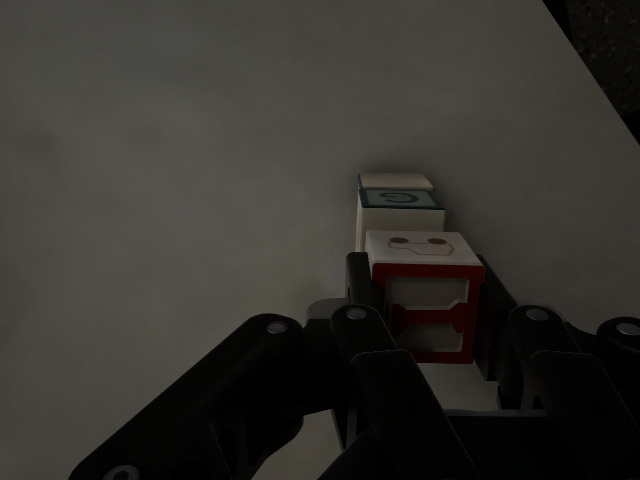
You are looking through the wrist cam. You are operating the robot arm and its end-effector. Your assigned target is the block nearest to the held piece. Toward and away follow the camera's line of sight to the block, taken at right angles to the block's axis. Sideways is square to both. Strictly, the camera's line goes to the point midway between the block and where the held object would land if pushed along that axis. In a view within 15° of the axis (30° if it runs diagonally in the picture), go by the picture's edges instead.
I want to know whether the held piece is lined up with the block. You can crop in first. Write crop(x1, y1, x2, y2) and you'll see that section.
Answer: crop(280, 150, 480, 350)
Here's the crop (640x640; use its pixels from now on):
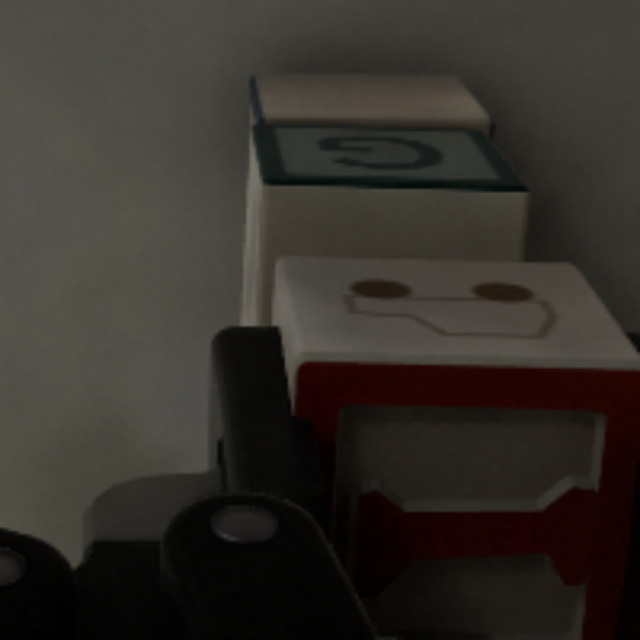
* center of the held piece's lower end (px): (415,397)
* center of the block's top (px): (387,311)
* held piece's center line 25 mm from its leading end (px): (453,503)
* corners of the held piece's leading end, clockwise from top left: (274,253), (577,261), (548,534), (261,526)
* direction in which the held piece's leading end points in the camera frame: [0.02, -0.32, 0.95]
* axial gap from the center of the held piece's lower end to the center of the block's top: 22 mm
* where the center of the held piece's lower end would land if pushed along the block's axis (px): (389,326)
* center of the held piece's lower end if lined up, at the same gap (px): (413,381)
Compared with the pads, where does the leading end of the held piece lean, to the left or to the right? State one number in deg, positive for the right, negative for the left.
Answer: 2.2
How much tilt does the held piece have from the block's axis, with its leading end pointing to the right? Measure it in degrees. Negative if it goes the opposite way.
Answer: 0.0
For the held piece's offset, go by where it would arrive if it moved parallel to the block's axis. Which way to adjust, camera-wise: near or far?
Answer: Near.
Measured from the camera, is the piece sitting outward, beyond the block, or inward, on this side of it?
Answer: Outward
